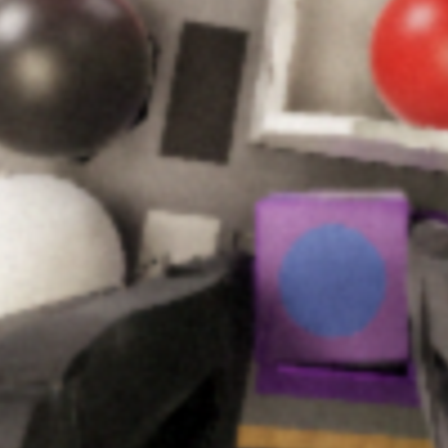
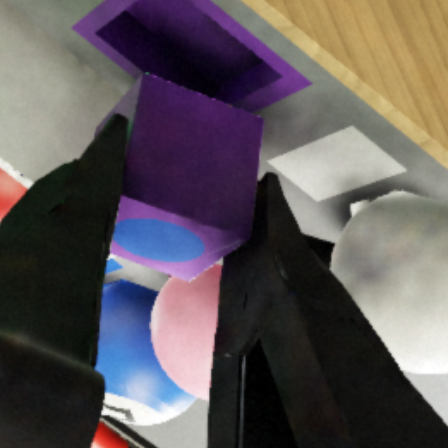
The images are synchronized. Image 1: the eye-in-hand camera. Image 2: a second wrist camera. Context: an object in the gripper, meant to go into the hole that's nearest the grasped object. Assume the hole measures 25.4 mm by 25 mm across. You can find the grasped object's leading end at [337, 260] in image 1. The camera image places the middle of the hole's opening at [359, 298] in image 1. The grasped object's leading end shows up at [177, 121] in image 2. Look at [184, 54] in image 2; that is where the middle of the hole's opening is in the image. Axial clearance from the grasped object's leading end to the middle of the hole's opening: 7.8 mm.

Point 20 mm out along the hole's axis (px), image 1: [393, 309]
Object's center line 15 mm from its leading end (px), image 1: [334, 273]
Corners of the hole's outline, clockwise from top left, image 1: [298, 213], [436, 233], [421, 386], [275, 370]
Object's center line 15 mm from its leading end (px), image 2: [164, 201]
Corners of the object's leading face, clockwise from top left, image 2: [144, 69], [266, 116], [207, 168], [95, 126]
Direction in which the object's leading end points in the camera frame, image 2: [0.21, -0.78, 0.59]
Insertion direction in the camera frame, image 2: [0.47, -0.69, 0.54]
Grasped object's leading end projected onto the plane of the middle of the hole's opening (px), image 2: [196, 87]
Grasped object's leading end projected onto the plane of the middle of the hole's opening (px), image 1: [327, 259]
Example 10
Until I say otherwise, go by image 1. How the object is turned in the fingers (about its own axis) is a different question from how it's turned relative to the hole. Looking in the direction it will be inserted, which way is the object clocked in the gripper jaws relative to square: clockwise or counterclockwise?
Clockwise
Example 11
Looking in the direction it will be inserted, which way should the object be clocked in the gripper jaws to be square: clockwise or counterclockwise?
Counterclockwise
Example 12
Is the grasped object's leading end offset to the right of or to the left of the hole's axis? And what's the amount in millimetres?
5.7 mm left
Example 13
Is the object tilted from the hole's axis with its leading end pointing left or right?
Right
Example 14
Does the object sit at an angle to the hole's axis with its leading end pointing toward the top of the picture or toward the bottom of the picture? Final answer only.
Up
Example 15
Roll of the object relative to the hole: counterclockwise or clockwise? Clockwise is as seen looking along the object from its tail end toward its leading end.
Counterclockwise
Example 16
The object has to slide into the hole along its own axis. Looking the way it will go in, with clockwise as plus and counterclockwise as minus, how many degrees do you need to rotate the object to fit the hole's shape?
+9°
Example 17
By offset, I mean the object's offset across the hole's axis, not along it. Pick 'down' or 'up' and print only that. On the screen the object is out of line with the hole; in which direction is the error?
up
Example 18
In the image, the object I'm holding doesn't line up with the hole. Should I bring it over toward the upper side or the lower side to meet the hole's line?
lower
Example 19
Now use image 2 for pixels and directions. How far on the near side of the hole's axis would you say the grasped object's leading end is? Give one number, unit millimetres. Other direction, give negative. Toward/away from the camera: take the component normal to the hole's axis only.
-7.5
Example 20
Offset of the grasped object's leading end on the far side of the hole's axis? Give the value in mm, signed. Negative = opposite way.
+7.5
